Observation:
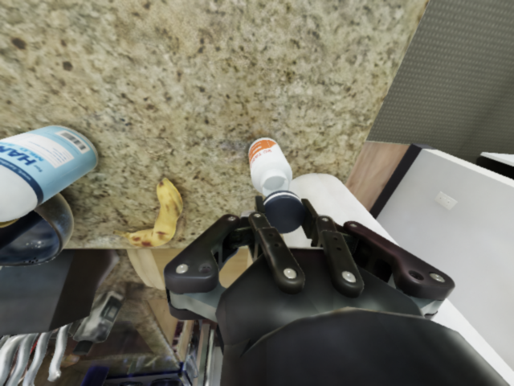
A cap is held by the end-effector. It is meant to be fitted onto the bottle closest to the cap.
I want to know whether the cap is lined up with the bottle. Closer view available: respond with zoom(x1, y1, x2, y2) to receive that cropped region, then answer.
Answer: zoom(230, 150, 330, 250)
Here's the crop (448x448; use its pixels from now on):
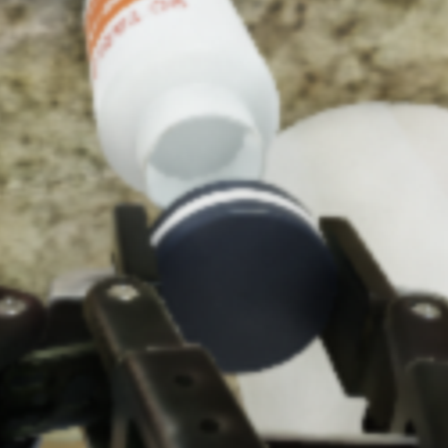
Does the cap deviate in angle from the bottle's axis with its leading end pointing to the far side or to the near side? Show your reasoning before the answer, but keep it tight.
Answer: Leading end at [231, 261]
10 mm back along its center line: [238, 286]
If it were straight, that would be at [240, 292]
The difference has a component of 6.0 px to the near side
At about 3.56 px/mm, that's 6.0 / 3.56 = 1.7 mm
Its rear end leans asin(1.7 / 10) = 10° that way, so its leading end points to the far side
Final answer: Far side
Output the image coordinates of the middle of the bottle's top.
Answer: [204, 169]
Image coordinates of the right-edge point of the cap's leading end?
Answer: [320, 234]
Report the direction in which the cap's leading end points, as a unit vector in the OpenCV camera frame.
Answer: [-0.02, -0.44, 0.90]
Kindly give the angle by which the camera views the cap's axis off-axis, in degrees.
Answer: 32°
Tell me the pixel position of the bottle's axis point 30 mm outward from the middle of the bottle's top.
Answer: [228, 244]
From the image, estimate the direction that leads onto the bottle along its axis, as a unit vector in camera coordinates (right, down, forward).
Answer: [-0.09, -0.57, 0.82]
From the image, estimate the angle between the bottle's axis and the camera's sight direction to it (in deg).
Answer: 35°
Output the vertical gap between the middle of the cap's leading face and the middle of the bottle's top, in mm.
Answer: 33.2 mm
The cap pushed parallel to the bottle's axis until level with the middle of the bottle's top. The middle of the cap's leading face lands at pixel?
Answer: [204, 176]
